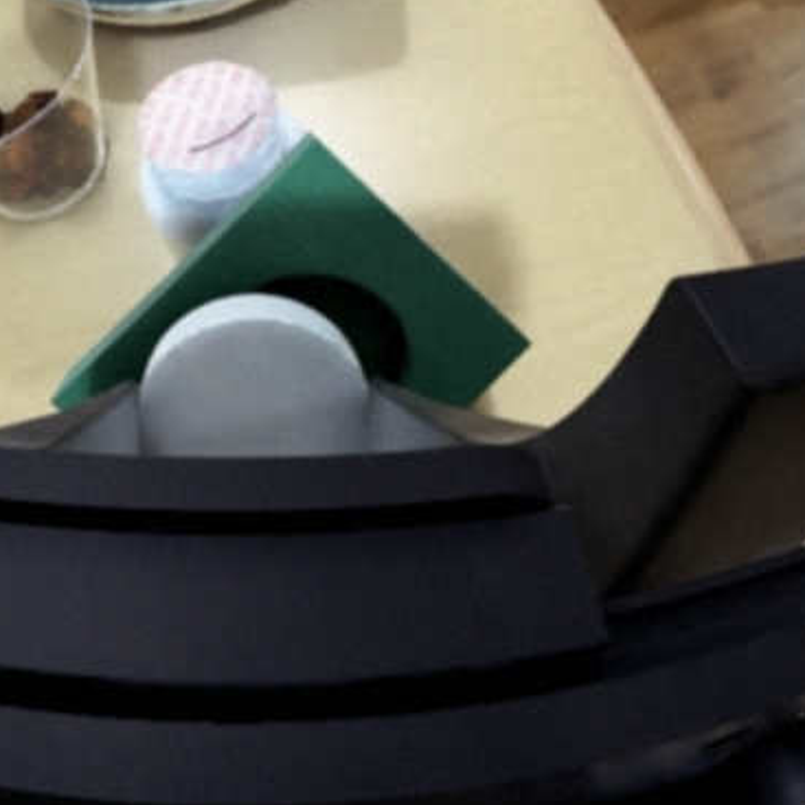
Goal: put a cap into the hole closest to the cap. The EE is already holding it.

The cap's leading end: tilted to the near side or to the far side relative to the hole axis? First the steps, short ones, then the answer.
If it were straight, the cap would be seen about 24° from end-on
It's seen about 21° from end-on
Its tail end leans 24 - 21 = 3° to the near side, so its leading end points to the far side
=> Far side

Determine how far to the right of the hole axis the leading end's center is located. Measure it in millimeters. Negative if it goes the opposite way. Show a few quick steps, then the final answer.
Leading end at (253, 397), hole at (306, 374)
Gap along the axis ≈ 11.3 mm
Pushed straight in, it lands at (253, 377)
Its miss has a component of 53.2 px left
Scale that way ≈ 4.68 px/mm
Offset = 53.2 / 4.68 = 11.4 mm
=> -11.4

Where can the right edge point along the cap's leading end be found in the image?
(363, 388)
